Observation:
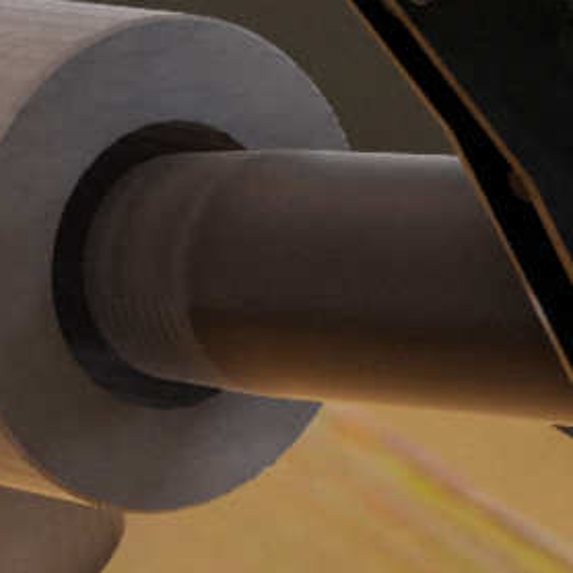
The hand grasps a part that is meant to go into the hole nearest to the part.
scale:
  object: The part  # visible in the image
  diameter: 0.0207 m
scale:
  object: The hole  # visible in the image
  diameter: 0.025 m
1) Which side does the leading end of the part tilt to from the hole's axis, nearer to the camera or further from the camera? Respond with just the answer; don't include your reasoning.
Further

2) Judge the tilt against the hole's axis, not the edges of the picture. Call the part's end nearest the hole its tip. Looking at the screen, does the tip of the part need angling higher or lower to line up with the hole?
Higher
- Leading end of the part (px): (177, 266)
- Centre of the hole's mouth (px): (171, 265)
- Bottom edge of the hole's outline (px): (147, 409)
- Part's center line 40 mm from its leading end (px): (455, 285)
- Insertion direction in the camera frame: [-0.58, -0.11, 0.80]

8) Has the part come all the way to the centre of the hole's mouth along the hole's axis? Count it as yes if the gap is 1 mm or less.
Yes
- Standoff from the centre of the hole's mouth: 0.8 mm
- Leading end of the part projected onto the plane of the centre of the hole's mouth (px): (172, 265)
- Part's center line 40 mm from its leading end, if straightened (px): (468, 314)
